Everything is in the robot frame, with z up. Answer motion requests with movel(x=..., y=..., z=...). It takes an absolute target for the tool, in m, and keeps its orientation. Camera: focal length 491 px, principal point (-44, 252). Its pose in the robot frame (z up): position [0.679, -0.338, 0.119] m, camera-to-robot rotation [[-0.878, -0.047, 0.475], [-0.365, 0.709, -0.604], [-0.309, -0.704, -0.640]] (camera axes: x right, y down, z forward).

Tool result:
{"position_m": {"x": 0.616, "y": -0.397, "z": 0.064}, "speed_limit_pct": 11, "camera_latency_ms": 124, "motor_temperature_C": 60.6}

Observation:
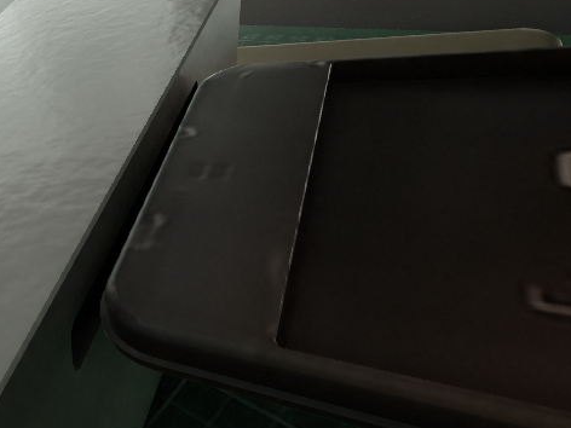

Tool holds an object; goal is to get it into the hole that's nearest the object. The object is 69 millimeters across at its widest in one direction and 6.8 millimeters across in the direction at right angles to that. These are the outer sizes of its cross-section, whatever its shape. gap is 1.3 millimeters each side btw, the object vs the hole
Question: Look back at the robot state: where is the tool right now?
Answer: {"x": 0.616, "y": -0.397, "z": 0.064}
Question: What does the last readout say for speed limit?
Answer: 11%
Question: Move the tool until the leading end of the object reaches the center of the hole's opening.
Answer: movel(x=0.617, y=-0.398, z=0.059)
